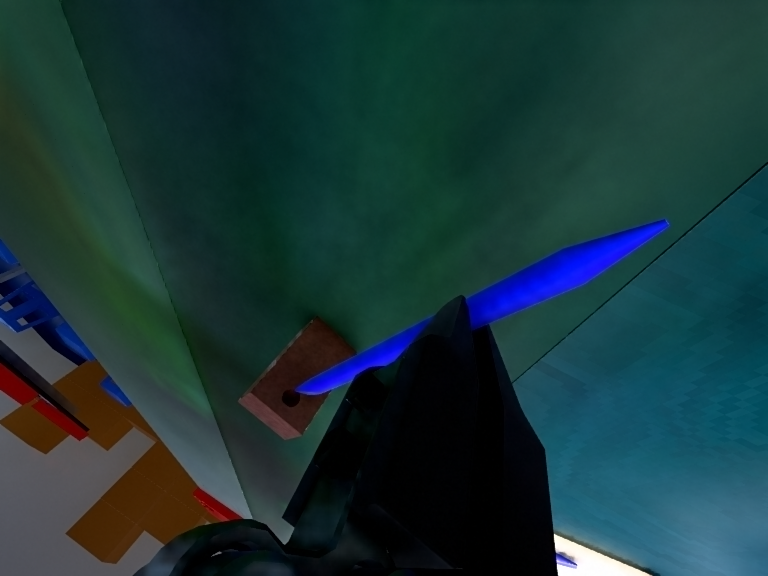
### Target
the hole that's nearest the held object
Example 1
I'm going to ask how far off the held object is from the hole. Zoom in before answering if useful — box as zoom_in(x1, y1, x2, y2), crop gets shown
zoom_in(260, 330, 360, 430)
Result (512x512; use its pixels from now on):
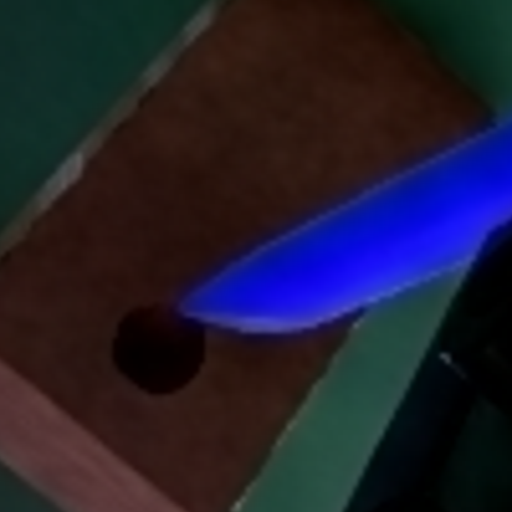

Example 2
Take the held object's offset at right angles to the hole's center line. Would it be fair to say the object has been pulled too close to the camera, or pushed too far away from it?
pushed

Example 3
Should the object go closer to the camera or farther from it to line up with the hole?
Closer

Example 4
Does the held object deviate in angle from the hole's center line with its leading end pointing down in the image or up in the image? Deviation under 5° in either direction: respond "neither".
neither

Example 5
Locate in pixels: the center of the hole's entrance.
[160, 345]

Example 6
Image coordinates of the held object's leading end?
[214, 319]

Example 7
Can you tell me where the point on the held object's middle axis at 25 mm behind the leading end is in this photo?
[331, 265]

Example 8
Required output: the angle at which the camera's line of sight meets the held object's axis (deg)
25

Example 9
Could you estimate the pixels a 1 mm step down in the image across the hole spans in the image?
10.1
